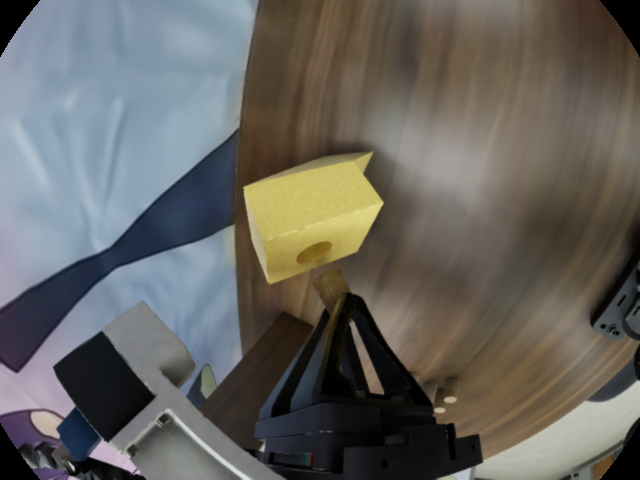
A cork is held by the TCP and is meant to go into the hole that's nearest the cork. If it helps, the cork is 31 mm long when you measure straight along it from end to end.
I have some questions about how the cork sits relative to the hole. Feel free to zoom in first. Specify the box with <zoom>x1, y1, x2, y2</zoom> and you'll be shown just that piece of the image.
<zoom>270, 220, 370, 320</zoom>
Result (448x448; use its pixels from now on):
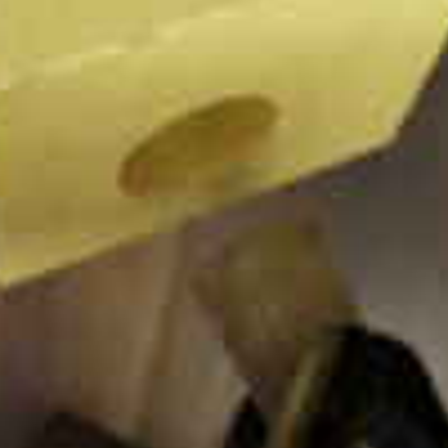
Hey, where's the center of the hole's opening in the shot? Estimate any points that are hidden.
(198, 147)
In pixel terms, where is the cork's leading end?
(255, 258)
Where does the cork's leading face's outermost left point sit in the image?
(188, 292)
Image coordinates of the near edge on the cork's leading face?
(242, 233)
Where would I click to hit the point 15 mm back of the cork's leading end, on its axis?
(302, 350)
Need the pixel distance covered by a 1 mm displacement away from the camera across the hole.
2.9
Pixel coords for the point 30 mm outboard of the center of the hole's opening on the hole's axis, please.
(299, 346)
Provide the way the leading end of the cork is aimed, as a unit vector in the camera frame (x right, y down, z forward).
[-0.41, -0.77, 0.48]
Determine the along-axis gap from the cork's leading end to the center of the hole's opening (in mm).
13.5 mm
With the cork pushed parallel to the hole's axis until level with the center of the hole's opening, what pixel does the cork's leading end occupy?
(214, 177)
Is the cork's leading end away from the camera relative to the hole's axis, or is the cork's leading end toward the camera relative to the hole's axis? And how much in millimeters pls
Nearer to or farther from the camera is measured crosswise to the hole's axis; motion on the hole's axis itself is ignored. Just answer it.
away, 12.8 mm
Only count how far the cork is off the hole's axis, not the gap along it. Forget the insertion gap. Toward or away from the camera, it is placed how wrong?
Too far away from the camera
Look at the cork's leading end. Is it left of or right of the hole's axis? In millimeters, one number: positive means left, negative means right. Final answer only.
-0.1
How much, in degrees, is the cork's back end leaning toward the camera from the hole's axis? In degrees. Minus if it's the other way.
5
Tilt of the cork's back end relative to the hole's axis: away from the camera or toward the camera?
toward
